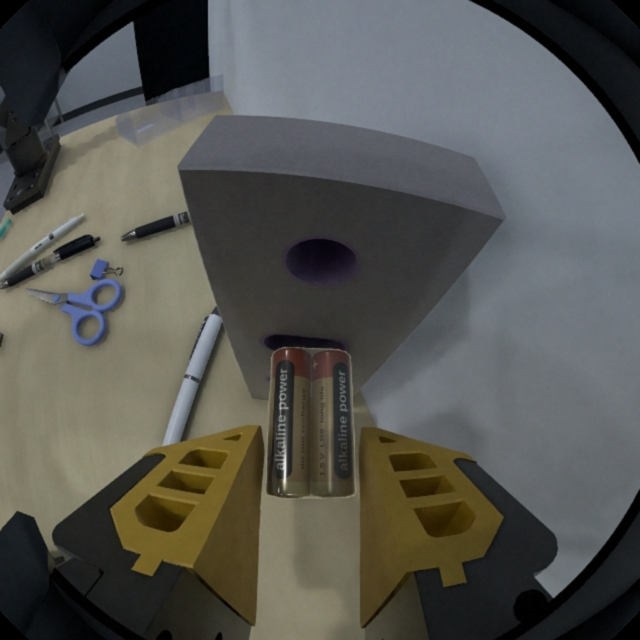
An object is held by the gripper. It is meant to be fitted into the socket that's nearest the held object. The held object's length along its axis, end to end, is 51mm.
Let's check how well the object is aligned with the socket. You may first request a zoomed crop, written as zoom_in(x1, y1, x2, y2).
zoom_in(150, 260, 430, 540)
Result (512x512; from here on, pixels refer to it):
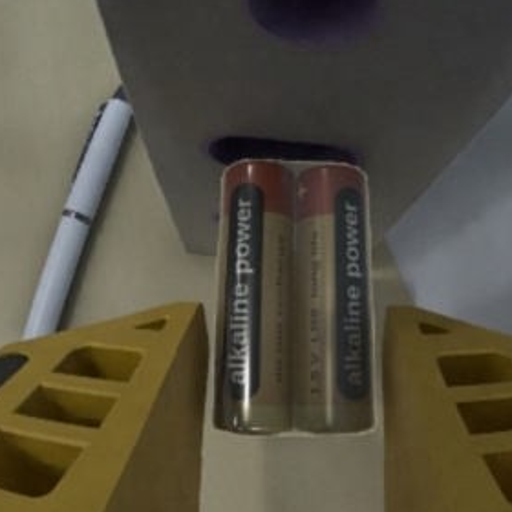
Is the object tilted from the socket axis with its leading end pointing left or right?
Left
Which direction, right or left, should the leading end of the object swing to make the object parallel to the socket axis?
Right
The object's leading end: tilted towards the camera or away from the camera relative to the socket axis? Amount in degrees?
1° away
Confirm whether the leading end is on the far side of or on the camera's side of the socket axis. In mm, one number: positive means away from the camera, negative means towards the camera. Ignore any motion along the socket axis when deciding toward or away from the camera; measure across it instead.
-3.7
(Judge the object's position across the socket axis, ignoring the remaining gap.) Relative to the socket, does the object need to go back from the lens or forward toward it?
Back from the lens, 3.7 mm.
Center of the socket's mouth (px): (282, 157)
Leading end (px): (296, 169)
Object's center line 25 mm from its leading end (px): (295, 295)
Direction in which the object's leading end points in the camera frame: [0.00, -0.87, 0.49]
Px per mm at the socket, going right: 4.8
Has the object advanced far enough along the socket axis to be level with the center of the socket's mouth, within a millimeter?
No
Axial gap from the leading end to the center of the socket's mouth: 3.8 mm
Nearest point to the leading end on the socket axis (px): (281, 174)
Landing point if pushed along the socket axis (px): (297, 151)
